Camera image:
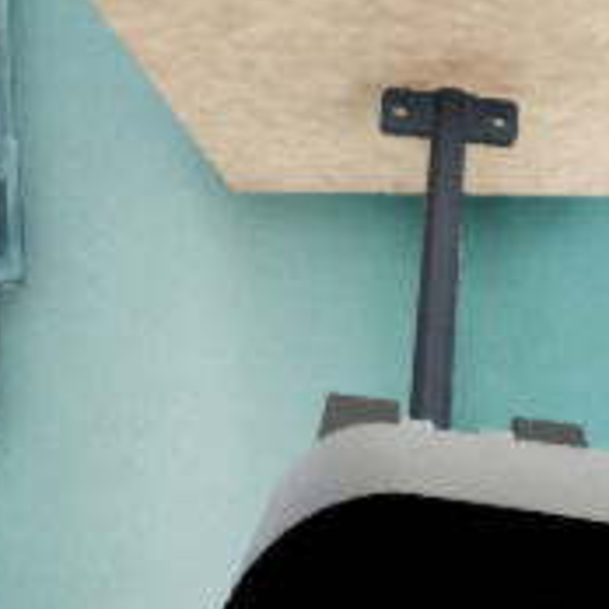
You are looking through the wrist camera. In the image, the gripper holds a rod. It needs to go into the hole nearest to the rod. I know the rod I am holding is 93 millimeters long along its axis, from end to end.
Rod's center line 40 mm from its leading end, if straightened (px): [444, 391]
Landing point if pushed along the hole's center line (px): [451, 79]
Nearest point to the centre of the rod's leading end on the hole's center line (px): [468, 101]
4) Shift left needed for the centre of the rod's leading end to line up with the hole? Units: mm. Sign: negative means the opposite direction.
-2
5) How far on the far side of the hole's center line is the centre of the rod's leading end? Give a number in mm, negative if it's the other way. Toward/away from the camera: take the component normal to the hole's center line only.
-2
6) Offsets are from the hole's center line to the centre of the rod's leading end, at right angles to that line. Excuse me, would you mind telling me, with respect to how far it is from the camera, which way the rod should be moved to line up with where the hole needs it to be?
Farther from the camera
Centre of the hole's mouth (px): [469, 86]
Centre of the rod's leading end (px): [450, 94]
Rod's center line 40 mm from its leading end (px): [433, 355]
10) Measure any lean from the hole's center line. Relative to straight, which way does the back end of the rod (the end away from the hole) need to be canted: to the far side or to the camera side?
Far side
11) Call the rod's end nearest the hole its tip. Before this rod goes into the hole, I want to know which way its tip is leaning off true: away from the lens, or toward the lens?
Away from the lens
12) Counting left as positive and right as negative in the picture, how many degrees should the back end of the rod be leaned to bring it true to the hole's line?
-2°
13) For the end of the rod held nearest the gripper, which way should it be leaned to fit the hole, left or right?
right
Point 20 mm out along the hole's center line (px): [466, 227]
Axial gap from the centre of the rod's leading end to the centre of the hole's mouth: 2 mm
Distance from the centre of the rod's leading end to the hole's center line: 3 mm
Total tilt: 19°
